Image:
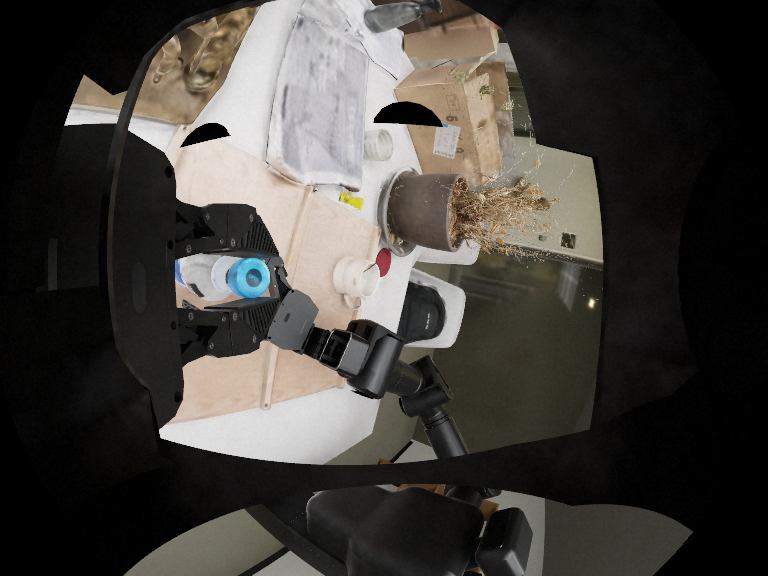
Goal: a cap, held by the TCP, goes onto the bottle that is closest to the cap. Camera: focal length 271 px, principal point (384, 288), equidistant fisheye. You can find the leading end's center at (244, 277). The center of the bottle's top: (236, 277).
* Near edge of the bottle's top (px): (224, 272)
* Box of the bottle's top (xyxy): [223, 262, 248, 291]
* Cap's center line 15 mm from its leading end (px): (252, 277)
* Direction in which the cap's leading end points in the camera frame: [-0.81, -0.03, 0.59]
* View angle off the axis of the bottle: 31°
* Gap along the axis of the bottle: 14 mm
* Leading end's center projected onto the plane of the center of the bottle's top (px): (236, 275)
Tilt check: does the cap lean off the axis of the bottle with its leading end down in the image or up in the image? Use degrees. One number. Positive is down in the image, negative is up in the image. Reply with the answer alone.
8
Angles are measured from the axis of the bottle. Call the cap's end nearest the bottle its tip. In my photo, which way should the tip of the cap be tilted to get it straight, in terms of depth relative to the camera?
Toward the camera
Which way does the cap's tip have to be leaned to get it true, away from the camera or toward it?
Toward
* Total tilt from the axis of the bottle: 12°
